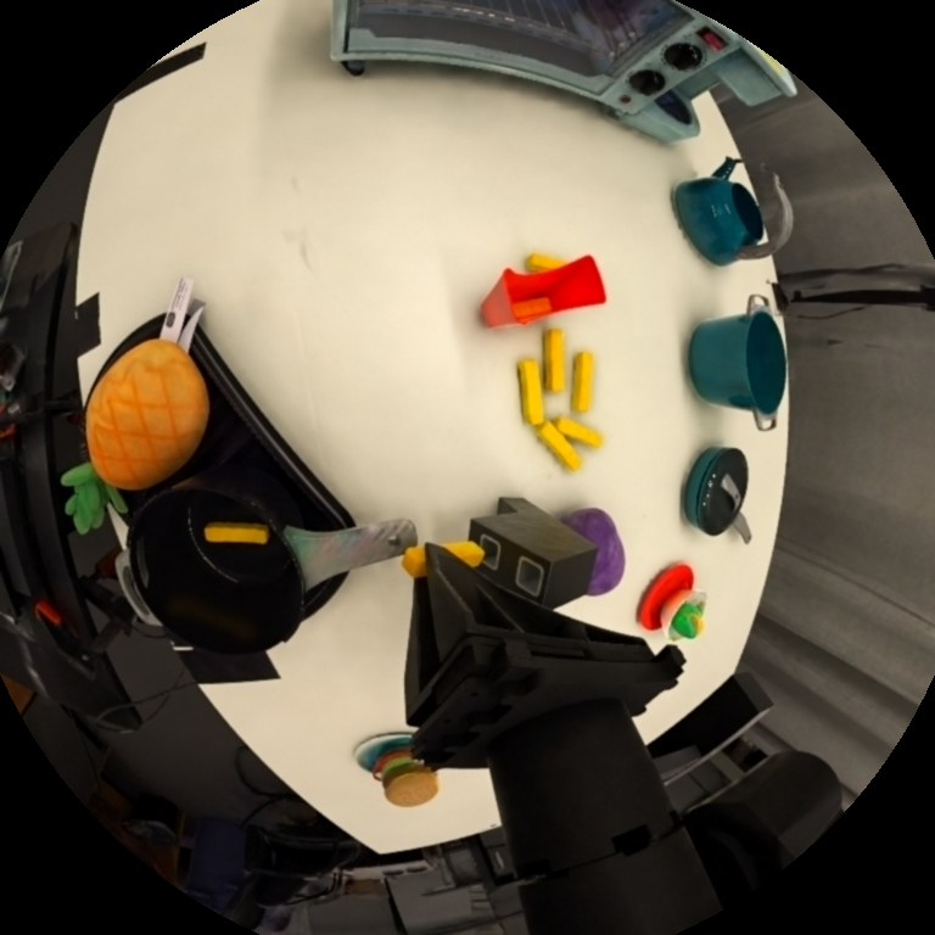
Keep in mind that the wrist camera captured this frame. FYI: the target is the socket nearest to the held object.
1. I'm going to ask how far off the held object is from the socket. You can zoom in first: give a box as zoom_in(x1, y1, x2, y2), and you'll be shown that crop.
zoom_in(410, 490, 540, 620)
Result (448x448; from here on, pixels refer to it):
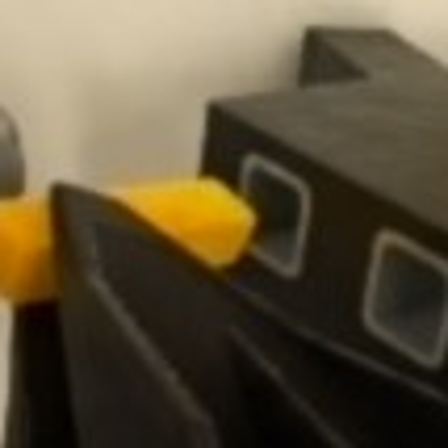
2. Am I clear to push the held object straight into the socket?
No. Swing the held object's tail end 13° further from the camera, pivoting on its leading end. Roll it 15° anticlockwise, as seen from its tail end. Then push it straight in.
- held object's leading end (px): [230, 221]
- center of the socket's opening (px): [271, 215]
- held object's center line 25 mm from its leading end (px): [129, 237]
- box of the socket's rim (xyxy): [239, 160, 304, 271]
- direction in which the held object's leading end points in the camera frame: [0.67, 0.08, 0.74]
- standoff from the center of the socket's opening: 9 mm
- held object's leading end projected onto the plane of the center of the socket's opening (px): [272, 212]
